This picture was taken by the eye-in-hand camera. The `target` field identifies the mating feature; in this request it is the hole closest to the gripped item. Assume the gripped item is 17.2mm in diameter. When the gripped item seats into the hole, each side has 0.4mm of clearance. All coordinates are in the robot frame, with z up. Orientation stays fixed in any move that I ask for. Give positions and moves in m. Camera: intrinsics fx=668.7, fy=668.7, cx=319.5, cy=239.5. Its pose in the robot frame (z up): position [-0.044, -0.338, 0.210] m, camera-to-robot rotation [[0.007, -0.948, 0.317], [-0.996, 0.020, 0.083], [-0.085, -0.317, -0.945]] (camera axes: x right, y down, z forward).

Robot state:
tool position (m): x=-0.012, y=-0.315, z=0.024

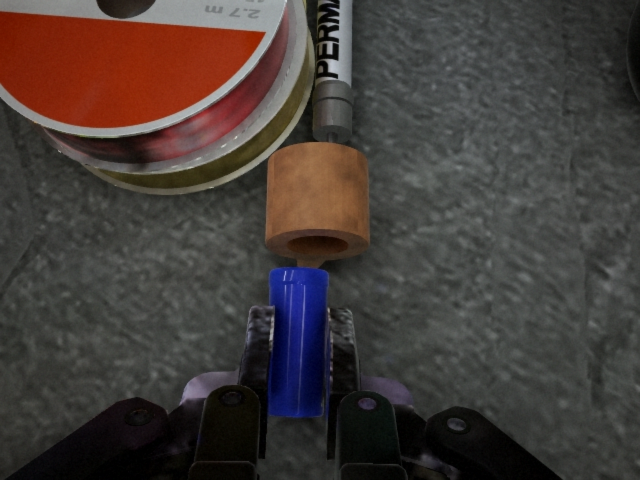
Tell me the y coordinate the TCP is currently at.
-0.315
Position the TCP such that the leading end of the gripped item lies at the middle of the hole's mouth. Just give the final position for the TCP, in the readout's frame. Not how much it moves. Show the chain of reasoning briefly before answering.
Now at x=-0.012, y=-0.315, z=0.024
Move by x=0.007, y=-0.005, z=0.001
x: -0.012 + 0.007 = -0.005
y: -0.315 - 0.005 = -0.320
z: 0.024 + 0.001 = 0.025
Answer: x=-0.005, y=-0.320, z=0.025
